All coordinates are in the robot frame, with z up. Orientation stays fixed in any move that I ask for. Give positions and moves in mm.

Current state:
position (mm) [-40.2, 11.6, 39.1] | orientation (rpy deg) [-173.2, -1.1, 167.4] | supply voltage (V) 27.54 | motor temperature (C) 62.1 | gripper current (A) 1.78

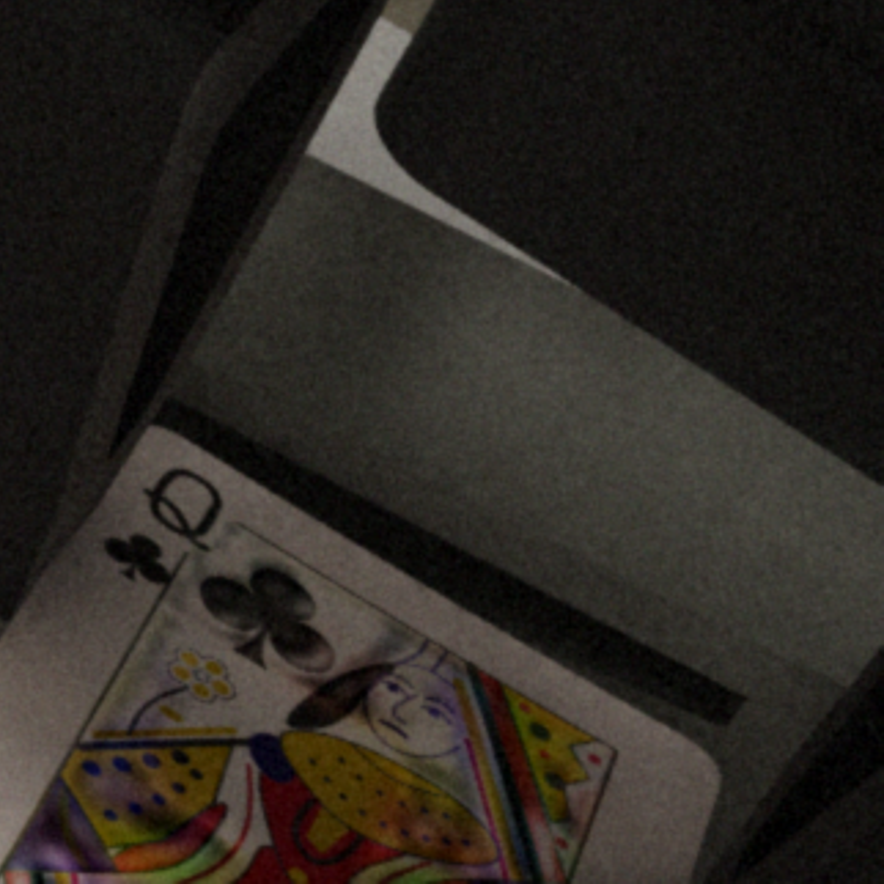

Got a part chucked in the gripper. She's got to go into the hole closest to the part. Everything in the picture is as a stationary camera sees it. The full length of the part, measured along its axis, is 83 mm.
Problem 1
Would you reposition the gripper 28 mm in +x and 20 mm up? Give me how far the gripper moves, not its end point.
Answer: [28.0, 0.0, 20.0]
